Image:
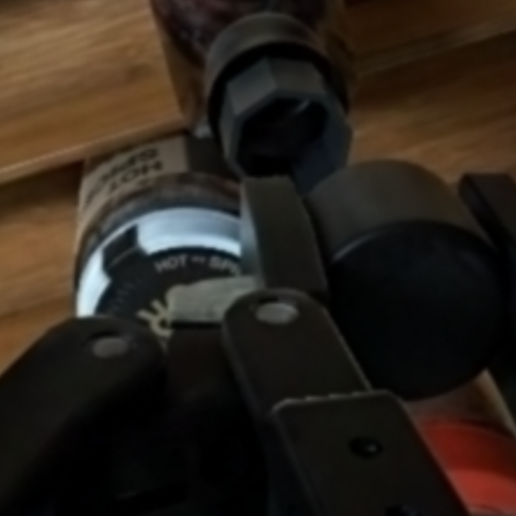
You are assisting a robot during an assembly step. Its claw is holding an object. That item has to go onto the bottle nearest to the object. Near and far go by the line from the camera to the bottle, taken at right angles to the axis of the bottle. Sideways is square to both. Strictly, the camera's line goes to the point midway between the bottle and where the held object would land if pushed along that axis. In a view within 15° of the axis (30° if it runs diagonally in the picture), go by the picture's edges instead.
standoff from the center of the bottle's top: 32.8 mm
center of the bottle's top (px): (289, 147)
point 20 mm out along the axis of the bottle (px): (307, 200)
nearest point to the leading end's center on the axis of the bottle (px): (320, 240)
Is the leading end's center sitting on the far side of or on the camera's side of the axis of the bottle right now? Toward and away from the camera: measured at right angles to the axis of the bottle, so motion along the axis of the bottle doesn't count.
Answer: far side
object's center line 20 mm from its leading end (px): (410, 315)
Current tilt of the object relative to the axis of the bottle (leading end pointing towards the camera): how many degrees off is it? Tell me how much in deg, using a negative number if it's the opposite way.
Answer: -1
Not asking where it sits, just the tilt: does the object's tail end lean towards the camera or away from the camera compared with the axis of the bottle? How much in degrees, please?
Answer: towards, 1°
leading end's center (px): (377, 241)
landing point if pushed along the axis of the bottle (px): (338, 147)
